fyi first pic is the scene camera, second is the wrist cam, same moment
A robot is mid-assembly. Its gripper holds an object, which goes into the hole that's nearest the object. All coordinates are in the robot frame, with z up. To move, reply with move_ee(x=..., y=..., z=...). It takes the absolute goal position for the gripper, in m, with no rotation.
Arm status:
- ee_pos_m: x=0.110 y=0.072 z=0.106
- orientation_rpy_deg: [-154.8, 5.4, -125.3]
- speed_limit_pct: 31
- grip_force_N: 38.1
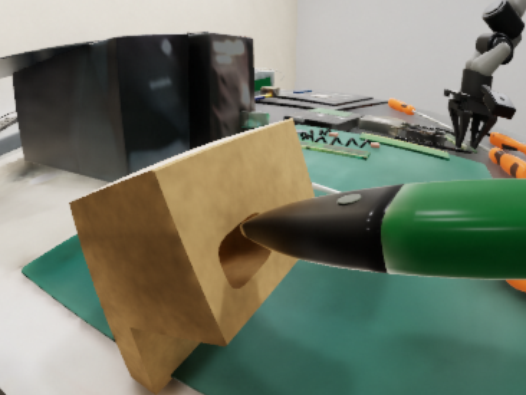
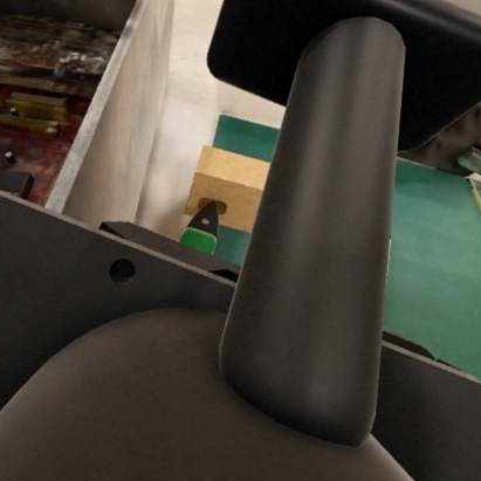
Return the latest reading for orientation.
[-154.8, 5.4, -125.3]

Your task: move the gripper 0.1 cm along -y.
move_ee(x=0.110, y=0.071, z=0.106)
